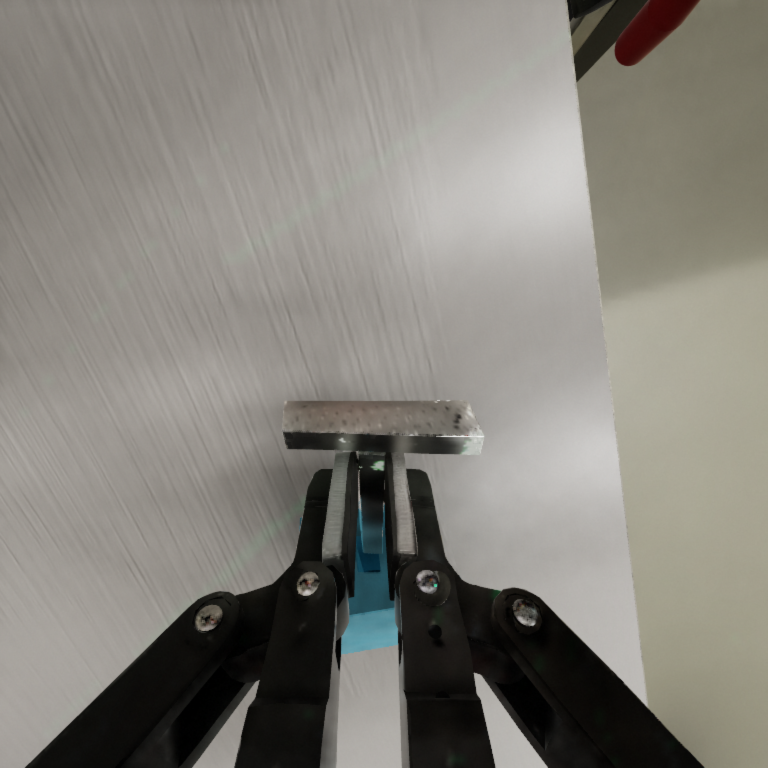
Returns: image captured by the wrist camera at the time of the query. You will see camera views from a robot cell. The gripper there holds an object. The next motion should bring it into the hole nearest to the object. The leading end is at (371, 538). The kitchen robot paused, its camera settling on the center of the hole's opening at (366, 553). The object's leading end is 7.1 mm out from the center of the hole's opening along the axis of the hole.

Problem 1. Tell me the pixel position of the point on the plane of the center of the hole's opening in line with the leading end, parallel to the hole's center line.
(372, 546)
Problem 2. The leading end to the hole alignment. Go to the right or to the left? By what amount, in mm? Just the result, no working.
left, 3.1 mm
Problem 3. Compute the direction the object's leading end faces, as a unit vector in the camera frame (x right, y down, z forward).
[-0.01, 0.78, 0.62]
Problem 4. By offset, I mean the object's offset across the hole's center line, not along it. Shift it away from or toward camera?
Toward
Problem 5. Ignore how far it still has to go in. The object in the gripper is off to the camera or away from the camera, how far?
Away from the camera, 2.3 mm.
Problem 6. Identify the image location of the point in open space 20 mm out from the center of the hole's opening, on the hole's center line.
(360, 529)
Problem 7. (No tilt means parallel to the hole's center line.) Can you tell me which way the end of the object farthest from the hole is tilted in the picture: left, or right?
Right
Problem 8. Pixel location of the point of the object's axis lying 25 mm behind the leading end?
(370, 502)
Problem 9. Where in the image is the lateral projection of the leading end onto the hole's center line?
(364, 545)
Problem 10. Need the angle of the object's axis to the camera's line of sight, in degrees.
29°
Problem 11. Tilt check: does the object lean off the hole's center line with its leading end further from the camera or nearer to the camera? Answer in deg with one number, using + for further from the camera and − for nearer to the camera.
-1
